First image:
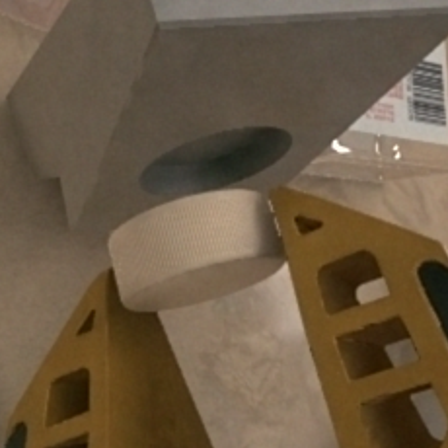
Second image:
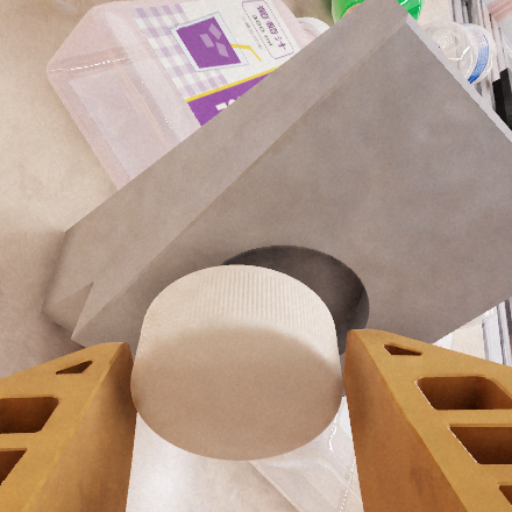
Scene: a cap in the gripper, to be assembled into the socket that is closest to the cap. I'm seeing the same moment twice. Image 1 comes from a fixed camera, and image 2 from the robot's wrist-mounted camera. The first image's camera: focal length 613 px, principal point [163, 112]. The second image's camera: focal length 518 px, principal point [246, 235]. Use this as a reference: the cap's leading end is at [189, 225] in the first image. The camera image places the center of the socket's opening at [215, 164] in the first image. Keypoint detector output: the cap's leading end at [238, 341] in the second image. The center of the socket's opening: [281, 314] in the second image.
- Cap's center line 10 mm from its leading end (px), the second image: [237, 383]
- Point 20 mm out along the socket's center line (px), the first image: [242, 248]
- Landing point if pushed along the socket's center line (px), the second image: [241, 296]
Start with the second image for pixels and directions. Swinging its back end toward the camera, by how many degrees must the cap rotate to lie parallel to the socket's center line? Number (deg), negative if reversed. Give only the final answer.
-2
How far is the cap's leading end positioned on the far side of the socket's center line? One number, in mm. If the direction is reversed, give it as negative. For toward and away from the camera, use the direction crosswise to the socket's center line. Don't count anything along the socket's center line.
-5
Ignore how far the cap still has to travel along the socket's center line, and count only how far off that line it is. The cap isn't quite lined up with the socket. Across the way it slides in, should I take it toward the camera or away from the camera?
away
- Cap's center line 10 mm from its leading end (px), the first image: [201, 269]
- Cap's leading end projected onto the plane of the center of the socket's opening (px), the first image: [174, 173]
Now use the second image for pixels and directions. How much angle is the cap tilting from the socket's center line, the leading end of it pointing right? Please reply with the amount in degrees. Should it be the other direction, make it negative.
-1
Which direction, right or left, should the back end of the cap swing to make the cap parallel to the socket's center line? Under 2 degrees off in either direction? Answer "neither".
neither
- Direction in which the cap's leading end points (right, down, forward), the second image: [0.02, -0.55, 0.84]
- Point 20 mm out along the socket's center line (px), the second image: [284, 393]
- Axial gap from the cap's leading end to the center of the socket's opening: 12 mm
